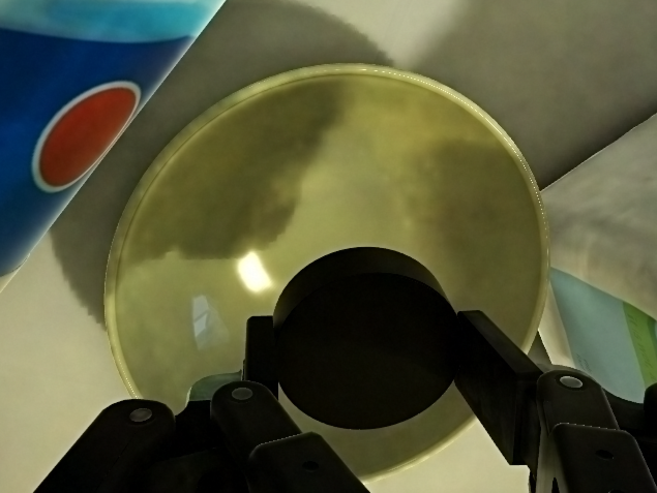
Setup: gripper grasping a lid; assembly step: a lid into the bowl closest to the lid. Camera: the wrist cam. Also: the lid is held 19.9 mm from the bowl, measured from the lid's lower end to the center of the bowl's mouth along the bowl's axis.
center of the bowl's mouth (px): [340, 297]
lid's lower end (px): [359, 324]
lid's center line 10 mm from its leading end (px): [366, 346]
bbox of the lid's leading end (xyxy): [272, 246, 447, 394]
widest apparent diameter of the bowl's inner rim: 443 px
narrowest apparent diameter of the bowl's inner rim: 395 px
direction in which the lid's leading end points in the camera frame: [-0.04, -0.39, 0.92]
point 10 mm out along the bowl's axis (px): [349, 312]
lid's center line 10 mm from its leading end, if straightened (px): [371, 342]
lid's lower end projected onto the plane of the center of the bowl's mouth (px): [340, 294]
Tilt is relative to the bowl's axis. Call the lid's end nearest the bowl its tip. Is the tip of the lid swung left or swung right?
It's swung right.
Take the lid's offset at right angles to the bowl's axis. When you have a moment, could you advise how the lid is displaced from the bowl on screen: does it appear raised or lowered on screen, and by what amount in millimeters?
Raised, 1.0 mm
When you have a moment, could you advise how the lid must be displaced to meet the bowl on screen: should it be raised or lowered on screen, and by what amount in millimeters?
Lowered, 1.0 mm
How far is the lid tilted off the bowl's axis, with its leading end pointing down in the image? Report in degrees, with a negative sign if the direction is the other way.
-7
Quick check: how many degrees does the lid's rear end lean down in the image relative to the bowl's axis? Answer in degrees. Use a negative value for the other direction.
7
